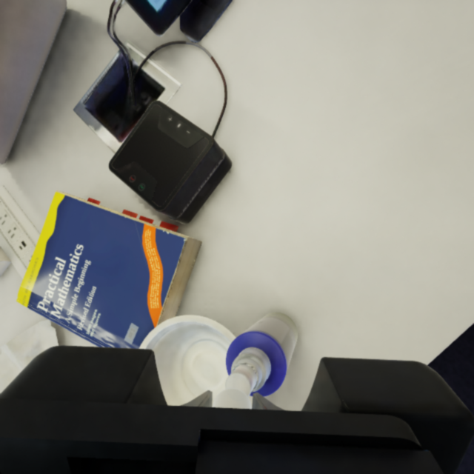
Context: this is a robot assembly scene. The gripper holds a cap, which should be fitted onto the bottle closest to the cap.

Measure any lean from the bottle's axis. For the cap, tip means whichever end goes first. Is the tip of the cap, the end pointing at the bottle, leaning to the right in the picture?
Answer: No
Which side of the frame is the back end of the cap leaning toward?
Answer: Right
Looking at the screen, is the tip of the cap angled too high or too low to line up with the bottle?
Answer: Too low
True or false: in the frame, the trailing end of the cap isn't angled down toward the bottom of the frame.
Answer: True
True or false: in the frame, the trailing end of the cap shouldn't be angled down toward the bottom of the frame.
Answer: False
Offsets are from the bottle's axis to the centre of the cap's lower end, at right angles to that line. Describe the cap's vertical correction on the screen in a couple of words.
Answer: Move it up
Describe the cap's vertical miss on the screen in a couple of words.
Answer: Too far down
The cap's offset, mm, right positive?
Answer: 3.2 mm
